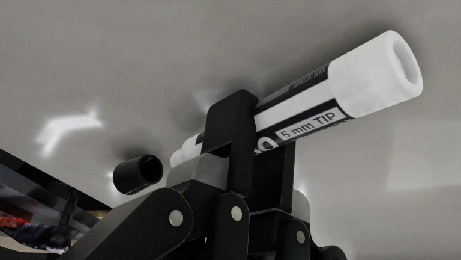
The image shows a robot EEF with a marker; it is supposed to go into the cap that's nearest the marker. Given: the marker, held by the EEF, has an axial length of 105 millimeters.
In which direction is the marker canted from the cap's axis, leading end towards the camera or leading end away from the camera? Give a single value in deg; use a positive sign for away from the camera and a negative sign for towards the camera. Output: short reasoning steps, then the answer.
If it were straight, the marker would be seen about 40° from end-on
It's seen about 37° from end-on
Its tail end leans 40 - 37 = 3° towards the camera, so its leading end points away from the camera
Answer: +3
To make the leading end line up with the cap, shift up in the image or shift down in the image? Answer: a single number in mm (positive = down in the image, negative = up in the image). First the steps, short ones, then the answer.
Leading end at (181, 163), cap at (150, 168)
Gap along the axis ≈ 24.5 mm
Pushed straight in, it lands at (152, 174)
Its miss has a component of 5.7 px down in the image
Scale that way ≈ 1.97 px/mm
Offset = 5.7 / 1.97 = 2.9 mm
Answer: -2.9
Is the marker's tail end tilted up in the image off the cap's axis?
Yes
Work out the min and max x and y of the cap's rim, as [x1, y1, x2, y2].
[139, 156, 161, 181]
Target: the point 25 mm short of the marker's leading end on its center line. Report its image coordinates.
(214, 148)
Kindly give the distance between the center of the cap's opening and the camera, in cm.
18.8 cm
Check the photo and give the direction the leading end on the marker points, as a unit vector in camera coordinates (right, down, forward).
[-0.65, 0.31, 0.70]
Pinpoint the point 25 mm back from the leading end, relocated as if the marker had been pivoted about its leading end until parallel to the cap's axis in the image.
(217, 149)
